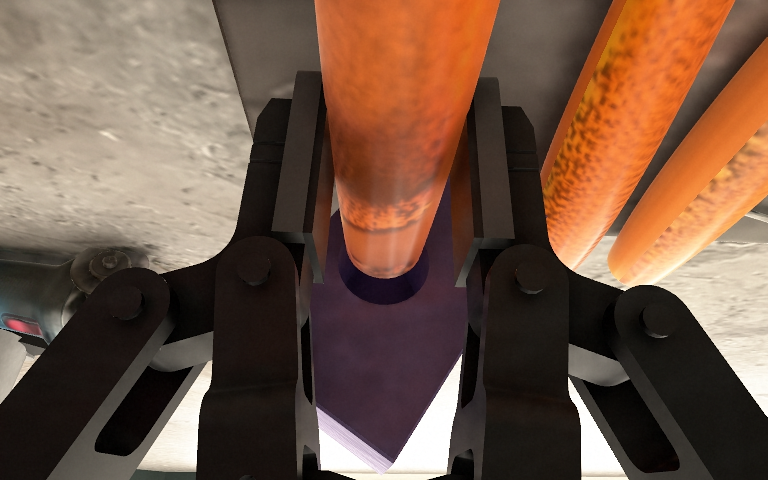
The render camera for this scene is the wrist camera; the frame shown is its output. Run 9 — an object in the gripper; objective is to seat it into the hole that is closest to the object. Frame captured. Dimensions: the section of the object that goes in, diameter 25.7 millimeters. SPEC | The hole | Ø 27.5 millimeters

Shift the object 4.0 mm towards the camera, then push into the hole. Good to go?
Yes. It's already straight, so go ahead.
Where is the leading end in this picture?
(384, 245)
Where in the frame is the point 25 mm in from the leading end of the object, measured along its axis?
(387, 202)
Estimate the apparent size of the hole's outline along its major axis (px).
92
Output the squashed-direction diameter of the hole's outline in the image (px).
83
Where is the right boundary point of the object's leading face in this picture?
(421, 250)
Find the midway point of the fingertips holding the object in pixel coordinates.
(394, 129)
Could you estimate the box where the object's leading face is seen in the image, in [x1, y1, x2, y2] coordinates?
[346, 213, 421, 280]
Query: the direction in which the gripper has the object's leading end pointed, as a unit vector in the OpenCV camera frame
[-0.04, 0.45, 0.89]
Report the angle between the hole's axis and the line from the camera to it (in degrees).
25
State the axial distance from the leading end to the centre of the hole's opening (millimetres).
2.4
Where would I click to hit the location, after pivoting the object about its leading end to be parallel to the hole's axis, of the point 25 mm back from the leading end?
(389, 202)
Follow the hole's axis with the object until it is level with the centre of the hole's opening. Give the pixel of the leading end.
(383, 249)
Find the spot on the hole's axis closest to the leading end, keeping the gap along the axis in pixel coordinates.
(384, 258)
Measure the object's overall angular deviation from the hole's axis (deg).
1
